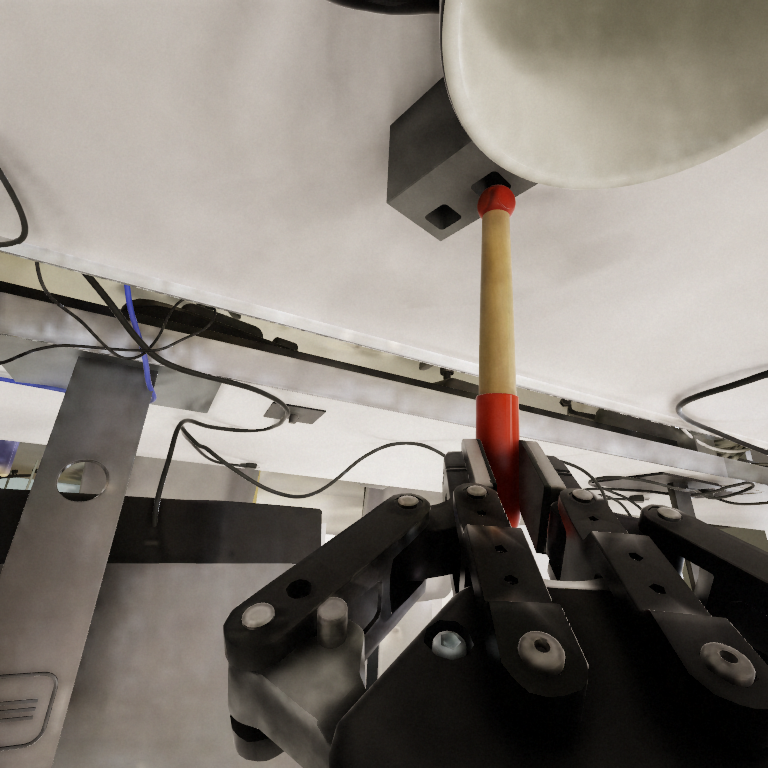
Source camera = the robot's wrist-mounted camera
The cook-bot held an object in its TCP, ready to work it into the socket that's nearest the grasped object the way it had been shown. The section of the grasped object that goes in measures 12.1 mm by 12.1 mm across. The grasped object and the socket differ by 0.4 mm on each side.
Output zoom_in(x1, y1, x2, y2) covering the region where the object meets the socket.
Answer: zoom_in(430, 160, 570, 300)
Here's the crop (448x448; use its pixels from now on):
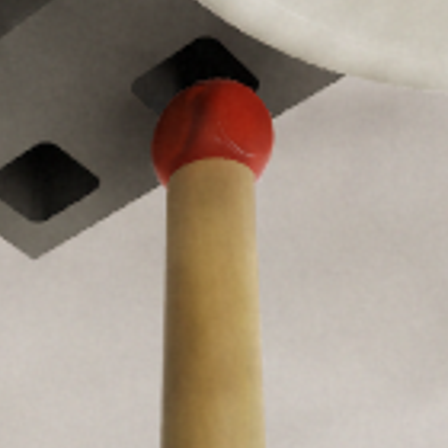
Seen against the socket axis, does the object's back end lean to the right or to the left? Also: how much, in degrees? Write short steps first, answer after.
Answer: Leading end at (211, 98)
30 mm back along its center line: (212, 312)
If it were straight, that would be at (223, 291)
The difference has a component of 11.7 px to the left
At about 8.41 px/mm, that's 11.7 / 8.41 = 1.4 mm
Its back end leans asin(1.4 / 30) = 3° that way, so its leading end points to the right
Answer: 3° left
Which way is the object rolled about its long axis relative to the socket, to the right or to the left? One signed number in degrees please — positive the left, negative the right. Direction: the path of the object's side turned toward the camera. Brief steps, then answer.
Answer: Across its leading end, its midline runs from (177, 83) to (245, 113)
Matched to the socket, that would run from (185, 78) to (237, 118)
So it's rolled about 14° to the left
Answer: 14
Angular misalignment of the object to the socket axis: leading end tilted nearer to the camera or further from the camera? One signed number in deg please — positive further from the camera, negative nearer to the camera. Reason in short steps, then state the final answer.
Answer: If it were straight, the object would be seen about 47° from end-on
It's seen about 55° from end-on
Its back end leans 55 - 47 = 8° further from the camera, so its leading end points nearer to the camera
Answer: -8
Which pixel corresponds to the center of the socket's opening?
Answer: (194, 86)
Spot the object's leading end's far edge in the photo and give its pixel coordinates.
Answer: (213, 125)
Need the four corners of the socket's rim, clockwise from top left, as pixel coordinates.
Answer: (124, 86), (208, 30), (265, 86), (182, 137)
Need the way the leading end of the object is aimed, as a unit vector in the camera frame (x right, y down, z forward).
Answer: [0.05, -0.98, 0.21]
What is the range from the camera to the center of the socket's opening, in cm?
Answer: 21.1 cm
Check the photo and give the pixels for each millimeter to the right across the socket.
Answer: 8.0
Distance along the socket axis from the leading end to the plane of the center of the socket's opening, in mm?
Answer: 2.4 mm
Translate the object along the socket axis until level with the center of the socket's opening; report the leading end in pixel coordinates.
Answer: (211, 84)
